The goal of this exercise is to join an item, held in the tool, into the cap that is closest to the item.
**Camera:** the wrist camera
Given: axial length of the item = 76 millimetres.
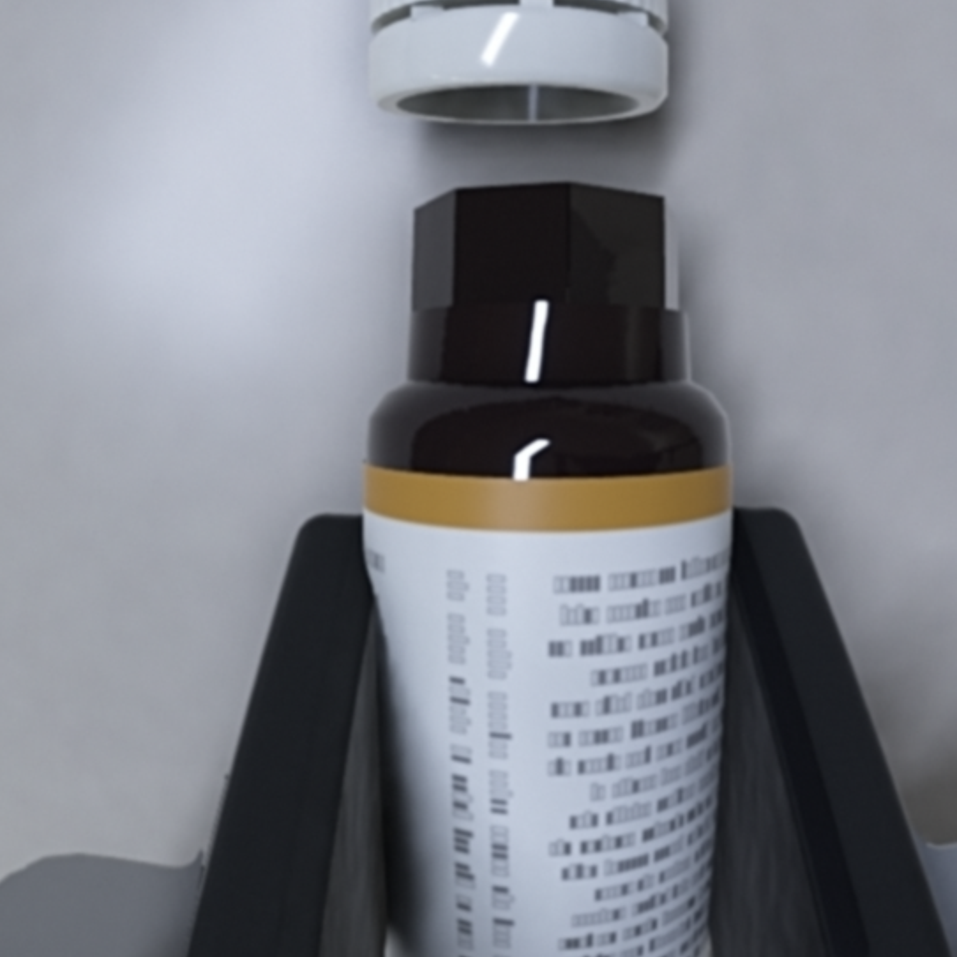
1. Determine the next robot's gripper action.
Tilt the item's rear end 10.1 degrees away from the camera, pivoting on its leading end. Move the item 2 mm left and 7 mm away from the camera. Then guide it straight in.
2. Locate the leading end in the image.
(547, 212)
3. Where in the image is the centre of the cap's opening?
(518, 105)
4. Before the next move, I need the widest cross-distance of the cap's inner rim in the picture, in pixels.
244 px
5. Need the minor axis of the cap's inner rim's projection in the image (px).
38 px
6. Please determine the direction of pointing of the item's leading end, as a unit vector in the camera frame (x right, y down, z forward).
[0.00, -1.00, 0.10]
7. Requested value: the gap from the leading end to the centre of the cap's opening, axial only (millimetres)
8 mm
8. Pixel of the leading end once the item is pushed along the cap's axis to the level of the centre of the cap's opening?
(547, 88)
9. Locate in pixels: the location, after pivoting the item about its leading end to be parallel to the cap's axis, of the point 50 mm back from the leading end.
(546, 836)
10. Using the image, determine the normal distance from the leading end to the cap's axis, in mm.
8 mm
